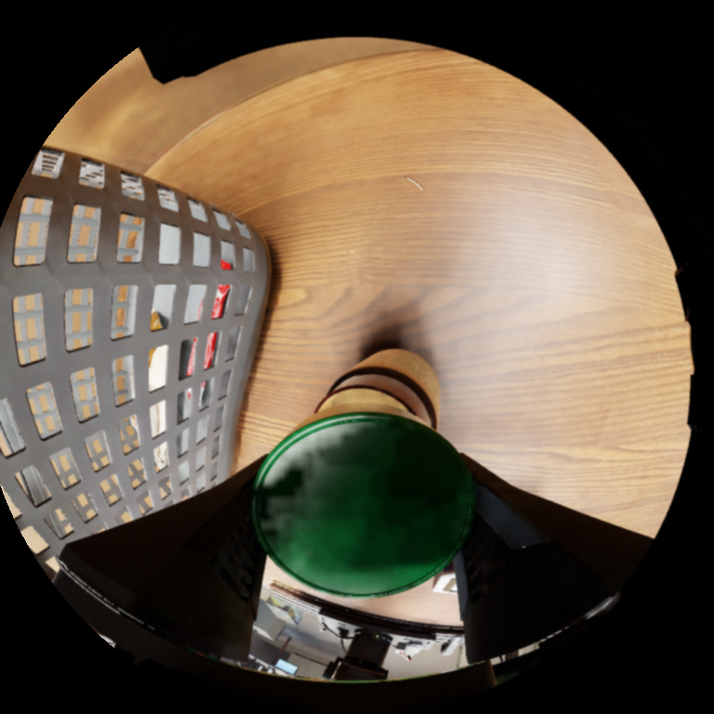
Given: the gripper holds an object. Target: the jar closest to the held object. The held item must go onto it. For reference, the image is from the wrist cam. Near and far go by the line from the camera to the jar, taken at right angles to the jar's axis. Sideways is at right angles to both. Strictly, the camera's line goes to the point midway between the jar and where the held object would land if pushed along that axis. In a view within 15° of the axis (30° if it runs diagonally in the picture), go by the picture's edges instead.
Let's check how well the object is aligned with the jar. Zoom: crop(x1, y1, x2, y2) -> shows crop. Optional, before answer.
crop(210, 250, 570, 610)
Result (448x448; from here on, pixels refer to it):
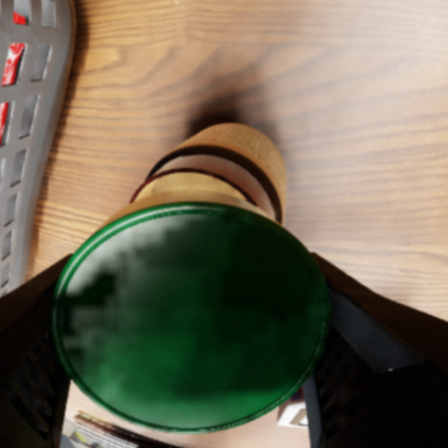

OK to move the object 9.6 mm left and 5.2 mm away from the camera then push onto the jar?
Not yet. Swing the object's rear end 11.0 degrees left and 22.4 degrees away from the camera, pivoting on its leading end. Then make that move, and push it straight on.

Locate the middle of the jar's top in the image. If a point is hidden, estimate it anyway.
[193, 240]

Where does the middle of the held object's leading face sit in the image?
[189, 305]

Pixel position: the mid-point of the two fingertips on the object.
[189, 276]

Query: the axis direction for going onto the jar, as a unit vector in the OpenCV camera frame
[0.33, -0.19, 0.93]

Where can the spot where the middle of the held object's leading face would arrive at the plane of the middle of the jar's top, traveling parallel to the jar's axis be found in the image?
[220, 241]
